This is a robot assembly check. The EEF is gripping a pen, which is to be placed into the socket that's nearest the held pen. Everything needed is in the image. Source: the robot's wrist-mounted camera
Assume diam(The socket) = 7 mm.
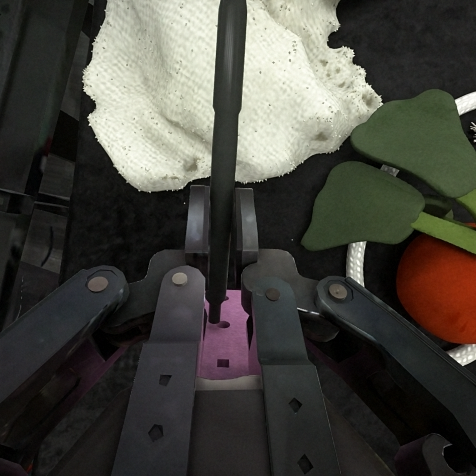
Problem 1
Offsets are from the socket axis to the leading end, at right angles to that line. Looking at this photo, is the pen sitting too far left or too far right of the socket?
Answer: It's sitting too far left.
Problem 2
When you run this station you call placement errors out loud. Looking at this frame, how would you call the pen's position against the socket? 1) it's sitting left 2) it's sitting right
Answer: 1
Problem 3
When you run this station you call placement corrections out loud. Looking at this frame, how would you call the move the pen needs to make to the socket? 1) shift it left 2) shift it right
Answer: 2
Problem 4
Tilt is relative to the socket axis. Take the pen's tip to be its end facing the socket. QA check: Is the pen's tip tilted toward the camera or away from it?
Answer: The tip is tilted 5° away from the camera.
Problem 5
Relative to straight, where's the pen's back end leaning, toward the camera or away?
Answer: It's leaning toward the camera.
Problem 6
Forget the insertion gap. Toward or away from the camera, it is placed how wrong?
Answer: Too much toward the camera
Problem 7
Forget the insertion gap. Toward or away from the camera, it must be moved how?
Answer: Away from the camera
